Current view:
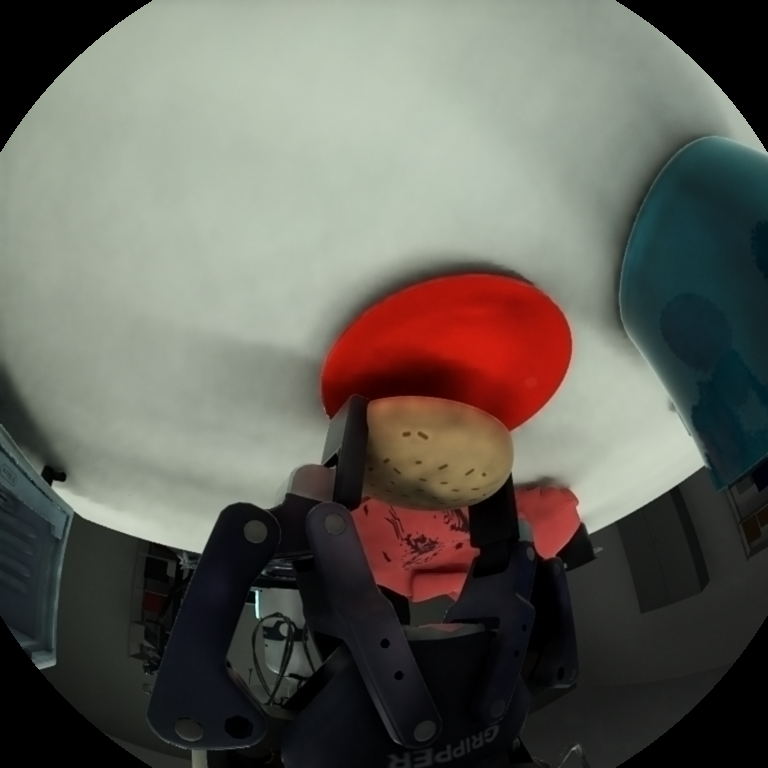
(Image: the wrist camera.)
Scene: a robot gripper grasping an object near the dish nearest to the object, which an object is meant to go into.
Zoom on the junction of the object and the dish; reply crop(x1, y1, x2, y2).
crop(240, 120, 680, 560)
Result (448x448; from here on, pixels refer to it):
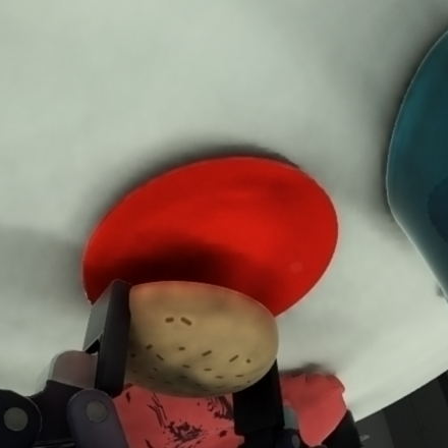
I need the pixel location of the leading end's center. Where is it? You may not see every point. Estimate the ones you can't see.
(187, 328)
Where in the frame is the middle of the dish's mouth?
(218, 279)
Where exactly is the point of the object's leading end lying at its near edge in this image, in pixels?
(168, 278)
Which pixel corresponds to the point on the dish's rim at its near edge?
(202, 187)
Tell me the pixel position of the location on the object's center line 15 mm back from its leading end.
(183, 364)
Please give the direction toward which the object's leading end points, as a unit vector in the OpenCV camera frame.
[0.15, -0.80, 0.58]
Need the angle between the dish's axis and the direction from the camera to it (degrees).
53
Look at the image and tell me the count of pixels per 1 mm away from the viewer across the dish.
1.6
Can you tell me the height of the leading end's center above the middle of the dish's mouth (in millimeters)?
11.7
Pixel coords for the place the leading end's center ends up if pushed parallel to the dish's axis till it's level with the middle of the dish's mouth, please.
(182, 303)
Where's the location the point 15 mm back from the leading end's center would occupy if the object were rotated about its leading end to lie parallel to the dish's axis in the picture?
(193, 363)
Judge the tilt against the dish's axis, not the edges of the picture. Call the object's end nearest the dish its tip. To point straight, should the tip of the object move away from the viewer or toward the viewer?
away
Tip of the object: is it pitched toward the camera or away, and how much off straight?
Toward, 2°
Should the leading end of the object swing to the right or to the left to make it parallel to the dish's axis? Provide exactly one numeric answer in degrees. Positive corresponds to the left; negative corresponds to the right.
14
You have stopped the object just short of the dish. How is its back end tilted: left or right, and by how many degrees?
Left, 14°
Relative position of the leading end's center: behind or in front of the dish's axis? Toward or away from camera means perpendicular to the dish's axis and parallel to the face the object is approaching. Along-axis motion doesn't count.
Behind
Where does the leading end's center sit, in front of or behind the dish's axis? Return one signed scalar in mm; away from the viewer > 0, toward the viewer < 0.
9.6
